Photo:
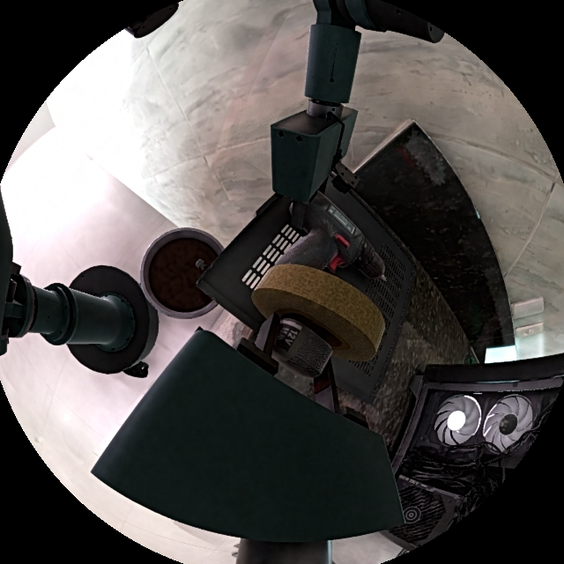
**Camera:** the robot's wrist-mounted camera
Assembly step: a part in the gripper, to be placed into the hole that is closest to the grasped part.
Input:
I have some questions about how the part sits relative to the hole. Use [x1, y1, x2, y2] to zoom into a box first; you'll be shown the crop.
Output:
[250, 260, 370, 380]
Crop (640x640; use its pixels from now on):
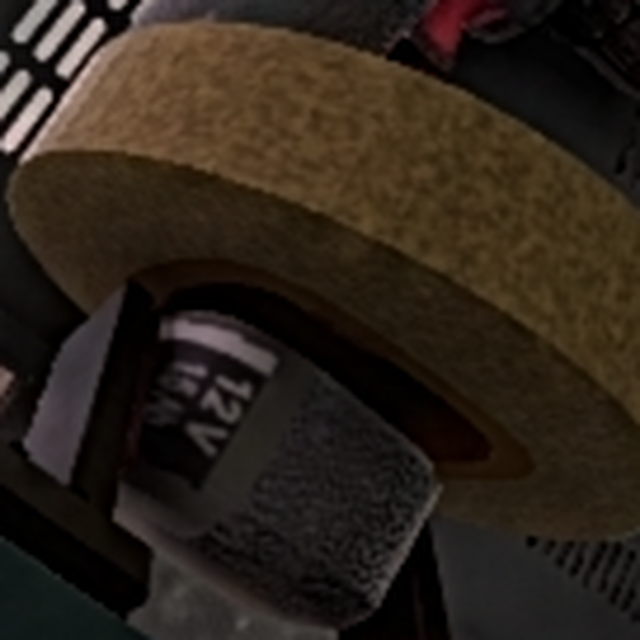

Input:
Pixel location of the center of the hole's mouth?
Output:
(318, 381)

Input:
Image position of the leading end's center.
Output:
(286, 404)

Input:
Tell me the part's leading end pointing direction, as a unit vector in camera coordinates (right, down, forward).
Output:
[0.53, -0.73, 0.43]

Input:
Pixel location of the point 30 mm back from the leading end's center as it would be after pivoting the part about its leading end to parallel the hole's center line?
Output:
(199, 560)

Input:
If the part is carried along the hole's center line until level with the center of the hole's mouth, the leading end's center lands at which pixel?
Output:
(300, 378)

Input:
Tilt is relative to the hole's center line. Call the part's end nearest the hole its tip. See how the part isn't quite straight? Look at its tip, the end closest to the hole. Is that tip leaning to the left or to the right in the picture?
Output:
Right

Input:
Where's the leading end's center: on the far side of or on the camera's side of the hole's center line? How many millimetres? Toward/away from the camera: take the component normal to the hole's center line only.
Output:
Unclear from this view: probably between 6.0 mm to the camera's side and 6.0 mm to the far side. A closer look or another angle would help.
